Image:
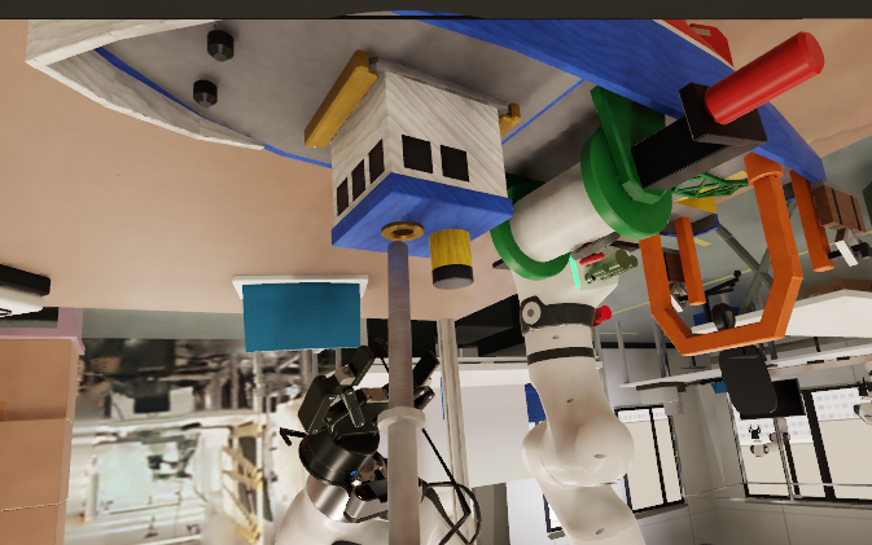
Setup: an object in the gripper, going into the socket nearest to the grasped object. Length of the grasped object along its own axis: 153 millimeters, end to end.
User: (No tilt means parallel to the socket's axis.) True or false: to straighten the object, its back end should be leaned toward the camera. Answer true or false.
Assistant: false
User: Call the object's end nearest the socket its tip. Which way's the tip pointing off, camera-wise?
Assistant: Away from the camera.
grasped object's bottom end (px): (397, 244)
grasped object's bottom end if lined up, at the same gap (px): (403, 244)
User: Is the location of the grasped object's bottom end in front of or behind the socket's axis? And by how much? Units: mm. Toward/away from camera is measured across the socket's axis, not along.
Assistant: 1 mm in front
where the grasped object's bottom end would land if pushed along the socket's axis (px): (397, 233)
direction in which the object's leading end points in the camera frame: [-0.09, -0.83, 0.56]
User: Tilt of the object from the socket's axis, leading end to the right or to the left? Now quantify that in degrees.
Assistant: 1.8 degrees right
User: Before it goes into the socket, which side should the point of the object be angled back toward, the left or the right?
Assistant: It should be angled back toward the left.
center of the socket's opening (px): (403, 234)
